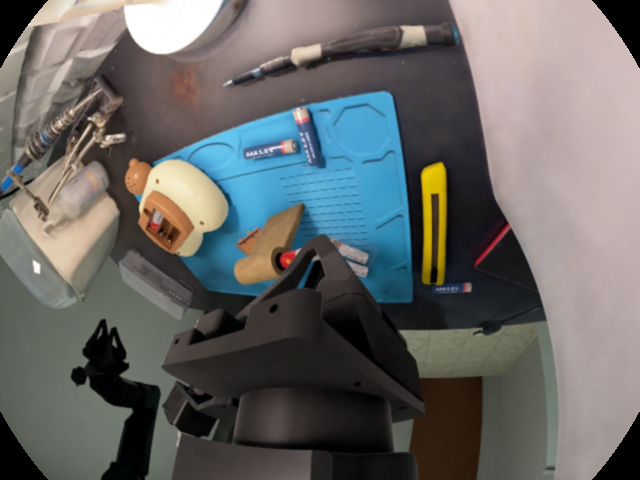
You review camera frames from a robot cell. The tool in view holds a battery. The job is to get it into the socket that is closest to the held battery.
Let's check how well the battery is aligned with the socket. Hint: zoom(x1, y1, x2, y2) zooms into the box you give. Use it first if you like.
zoom(220, 220, 320, 320)
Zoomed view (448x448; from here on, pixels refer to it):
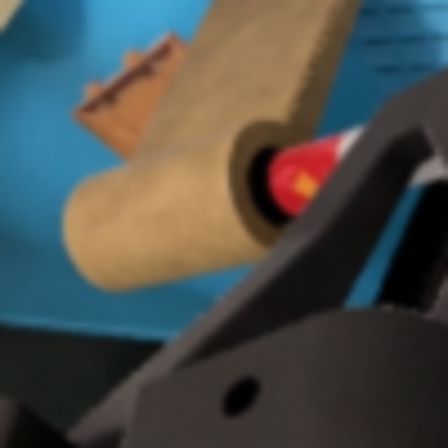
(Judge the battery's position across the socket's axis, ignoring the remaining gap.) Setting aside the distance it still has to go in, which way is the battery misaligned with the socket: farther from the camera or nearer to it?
Farther
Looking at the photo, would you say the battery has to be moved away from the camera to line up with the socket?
No
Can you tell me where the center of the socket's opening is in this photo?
(277, 186)
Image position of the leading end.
(285, 185)
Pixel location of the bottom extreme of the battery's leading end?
(294, 216)
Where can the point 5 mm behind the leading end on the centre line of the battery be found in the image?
(308, 178)
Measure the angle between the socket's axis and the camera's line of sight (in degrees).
48 degrees
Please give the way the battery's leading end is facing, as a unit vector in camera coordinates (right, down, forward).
[-0.81, 0.26, 0.53]
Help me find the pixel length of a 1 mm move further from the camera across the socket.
4.3
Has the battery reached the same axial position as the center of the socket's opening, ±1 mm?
Yes
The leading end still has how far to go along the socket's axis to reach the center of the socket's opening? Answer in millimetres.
0.2 mm
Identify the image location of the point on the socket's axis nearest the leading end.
(278, 186)
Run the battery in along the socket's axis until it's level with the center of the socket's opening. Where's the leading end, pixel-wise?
(284, 185)
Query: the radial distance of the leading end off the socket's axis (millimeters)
1.7 mm
